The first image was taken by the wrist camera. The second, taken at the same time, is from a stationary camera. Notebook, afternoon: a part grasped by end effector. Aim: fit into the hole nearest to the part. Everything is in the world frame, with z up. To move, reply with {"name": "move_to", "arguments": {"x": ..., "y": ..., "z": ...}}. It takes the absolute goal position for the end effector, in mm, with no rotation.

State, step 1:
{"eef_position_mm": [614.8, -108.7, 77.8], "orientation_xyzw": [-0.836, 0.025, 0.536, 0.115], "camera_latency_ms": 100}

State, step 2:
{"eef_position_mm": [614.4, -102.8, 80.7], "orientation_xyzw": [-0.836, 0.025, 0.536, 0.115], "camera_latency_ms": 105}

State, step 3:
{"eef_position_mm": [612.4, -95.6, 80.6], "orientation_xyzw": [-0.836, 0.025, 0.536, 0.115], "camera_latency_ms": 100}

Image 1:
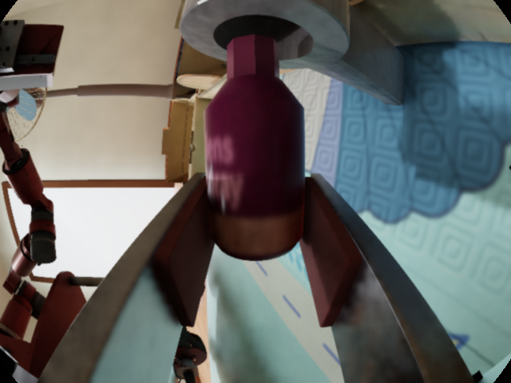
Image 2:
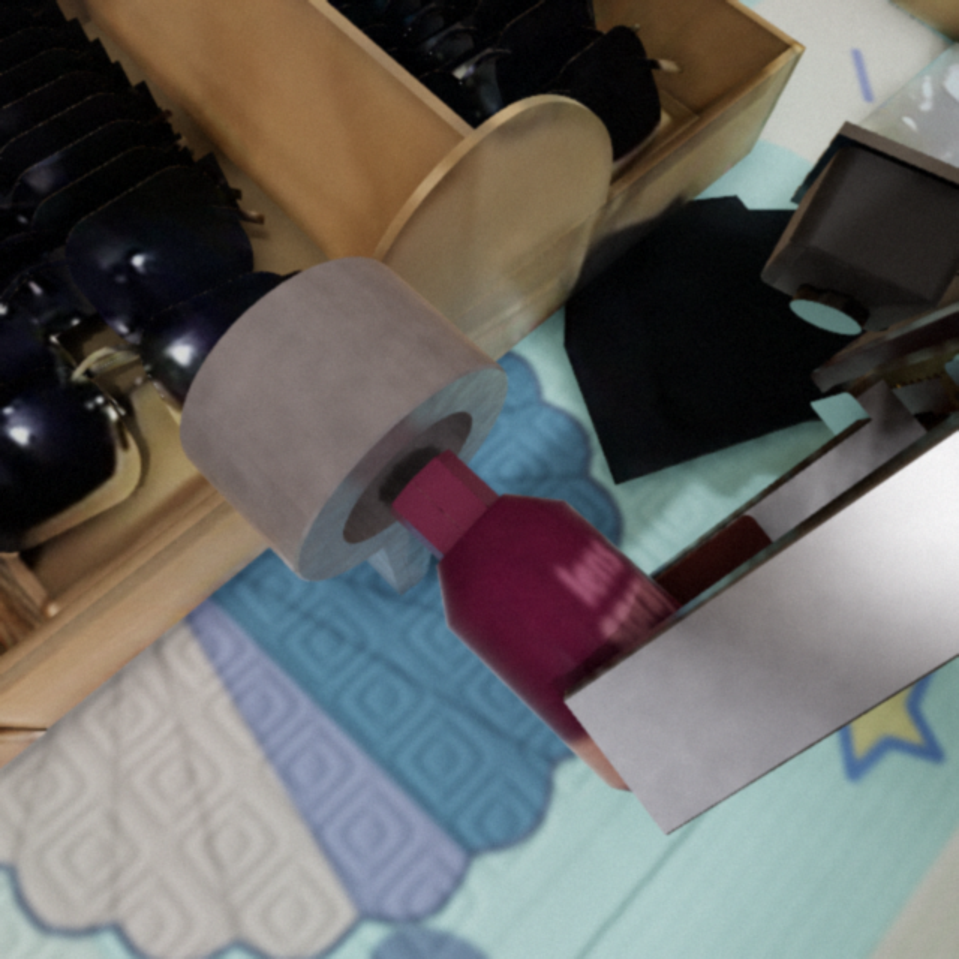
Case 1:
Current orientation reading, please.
[-0.836, 0.025, 0.536, 0.115]
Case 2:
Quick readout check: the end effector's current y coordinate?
-95.6
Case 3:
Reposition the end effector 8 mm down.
{"name": "move_to", "arguments": {"x": 612.4, "y": -95.6, "z": 72.6}}
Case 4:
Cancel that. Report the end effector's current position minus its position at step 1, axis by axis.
[-2.4, 13.1, 2.8]
